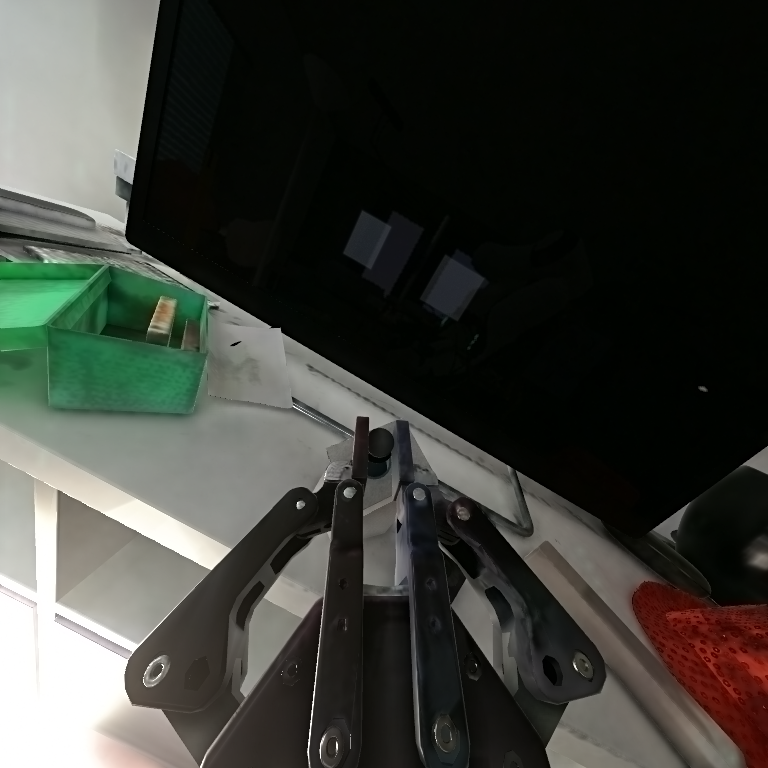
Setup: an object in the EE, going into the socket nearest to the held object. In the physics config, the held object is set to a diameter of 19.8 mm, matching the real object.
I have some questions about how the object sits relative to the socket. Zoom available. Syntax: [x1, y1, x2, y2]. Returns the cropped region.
[330, 400, 430, 500]
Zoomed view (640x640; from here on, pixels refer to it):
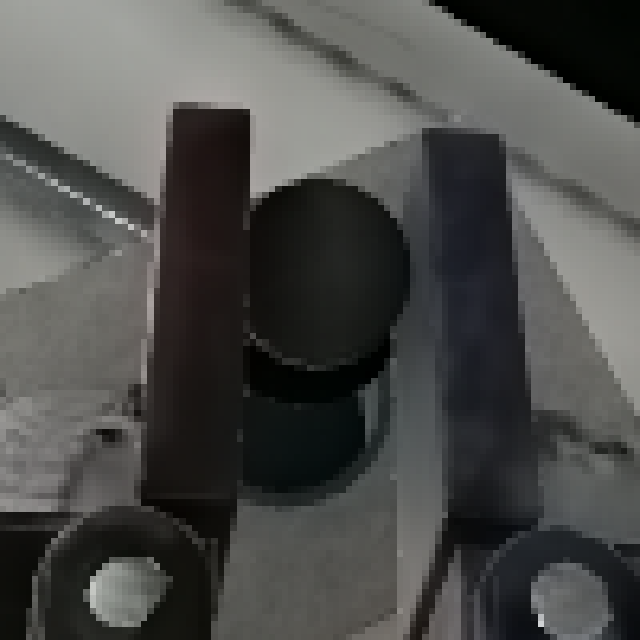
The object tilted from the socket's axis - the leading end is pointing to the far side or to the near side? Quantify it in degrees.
12 degrees to the far side
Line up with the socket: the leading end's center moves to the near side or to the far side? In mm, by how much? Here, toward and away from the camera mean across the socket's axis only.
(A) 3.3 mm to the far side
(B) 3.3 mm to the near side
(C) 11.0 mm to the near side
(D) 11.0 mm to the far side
B
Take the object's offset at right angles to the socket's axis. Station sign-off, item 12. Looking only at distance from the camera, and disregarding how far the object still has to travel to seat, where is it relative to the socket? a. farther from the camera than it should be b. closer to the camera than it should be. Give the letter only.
a
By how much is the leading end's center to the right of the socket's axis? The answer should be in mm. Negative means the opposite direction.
0.5
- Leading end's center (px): [305, 302]
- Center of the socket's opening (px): [283, 392]
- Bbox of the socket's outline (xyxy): [187, 300, 377, 492]
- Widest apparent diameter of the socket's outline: 194 px
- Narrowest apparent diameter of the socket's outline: 190 px
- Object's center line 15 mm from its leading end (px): [315, 280]
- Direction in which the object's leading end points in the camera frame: [-0.09, 0.38, 0.92]
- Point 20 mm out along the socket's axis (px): [295, 329]
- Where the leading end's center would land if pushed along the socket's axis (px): [293, 364]
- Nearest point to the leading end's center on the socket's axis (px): [294, 333]
